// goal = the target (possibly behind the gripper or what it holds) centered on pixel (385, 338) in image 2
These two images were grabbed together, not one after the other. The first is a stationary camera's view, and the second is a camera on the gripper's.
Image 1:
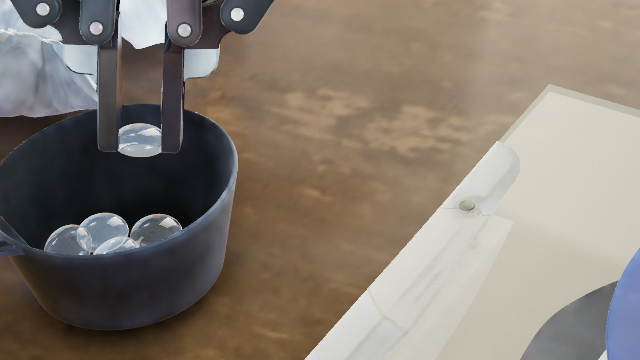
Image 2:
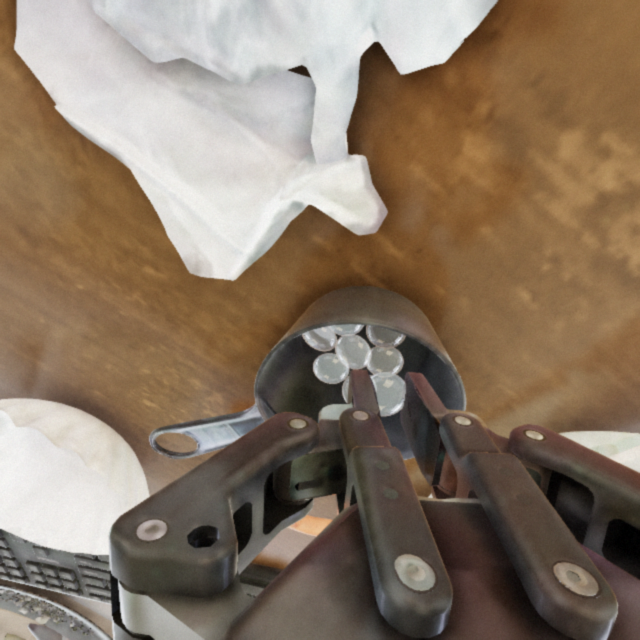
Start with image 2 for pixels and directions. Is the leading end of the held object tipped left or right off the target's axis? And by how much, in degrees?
Left, 10 degrees
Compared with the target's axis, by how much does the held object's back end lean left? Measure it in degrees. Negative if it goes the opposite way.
-10
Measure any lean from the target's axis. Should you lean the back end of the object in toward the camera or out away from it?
away
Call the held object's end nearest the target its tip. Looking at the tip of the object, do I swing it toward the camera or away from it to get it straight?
Toward
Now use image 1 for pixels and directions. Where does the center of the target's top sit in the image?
(153,222)
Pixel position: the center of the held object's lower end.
(140,150)
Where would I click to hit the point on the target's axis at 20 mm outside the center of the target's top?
(145,178)
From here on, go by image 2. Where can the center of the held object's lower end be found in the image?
(382,389)
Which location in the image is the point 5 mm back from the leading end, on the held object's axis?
(384,396)
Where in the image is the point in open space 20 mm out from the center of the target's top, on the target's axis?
(383,368)
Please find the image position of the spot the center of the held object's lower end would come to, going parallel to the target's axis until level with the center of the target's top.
(386,339)
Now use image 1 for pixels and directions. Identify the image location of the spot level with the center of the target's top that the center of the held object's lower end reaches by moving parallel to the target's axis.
(154,222)
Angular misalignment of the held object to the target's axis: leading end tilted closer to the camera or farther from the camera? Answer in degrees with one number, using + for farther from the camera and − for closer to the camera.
-14
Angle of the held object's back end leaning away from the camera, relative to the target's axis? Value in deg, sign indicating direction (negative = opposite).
14
